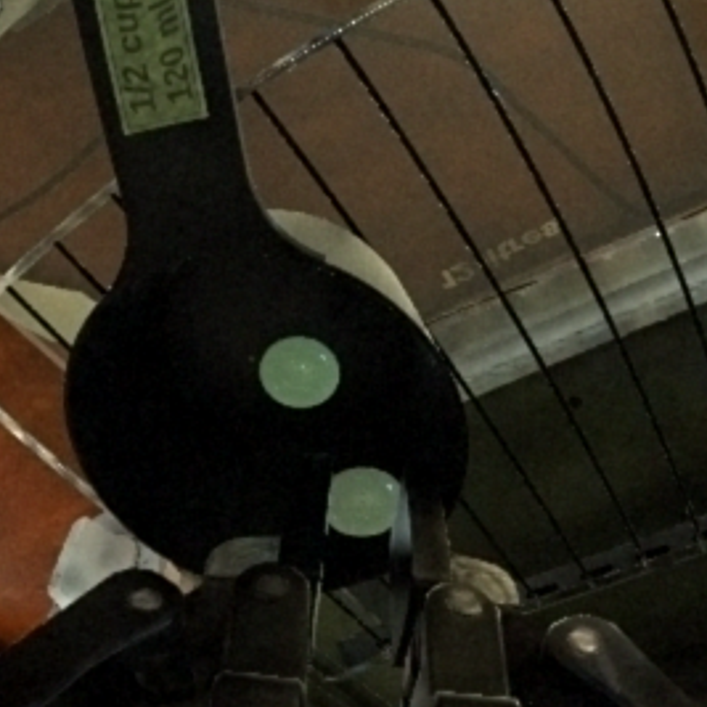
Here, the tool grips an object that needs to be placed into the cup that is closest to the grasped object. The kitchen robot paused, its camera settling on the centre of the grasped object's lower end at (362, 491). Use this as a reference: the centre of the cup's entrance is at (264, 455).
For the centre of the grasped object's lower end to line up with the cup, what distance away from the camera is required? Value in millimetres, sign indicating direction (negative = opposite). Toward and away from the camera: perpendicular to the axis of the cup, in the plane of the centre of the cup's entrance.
-4.8

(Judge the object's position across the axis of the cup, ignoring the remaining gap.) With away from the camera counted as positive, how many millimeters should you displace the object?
-4.8 mm

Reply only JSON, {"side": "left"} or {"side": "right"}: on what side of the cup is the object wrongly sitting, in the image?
{"side": "right"}

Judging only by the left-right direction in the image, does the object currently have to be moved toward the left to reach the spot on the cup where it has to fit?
Yes

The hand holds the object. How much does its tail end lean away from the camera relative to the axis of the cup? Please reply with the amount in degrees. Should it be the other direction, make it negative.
-1.0
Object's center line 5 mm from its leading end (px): (361, 508)
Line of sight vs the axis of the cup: 43.5°
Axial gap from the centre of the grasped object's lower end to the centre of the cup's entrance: 1.8 mm
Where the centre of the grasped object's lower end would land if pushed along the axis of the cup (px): (363, 485)
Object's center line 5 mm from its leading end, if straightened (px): (361, 509)
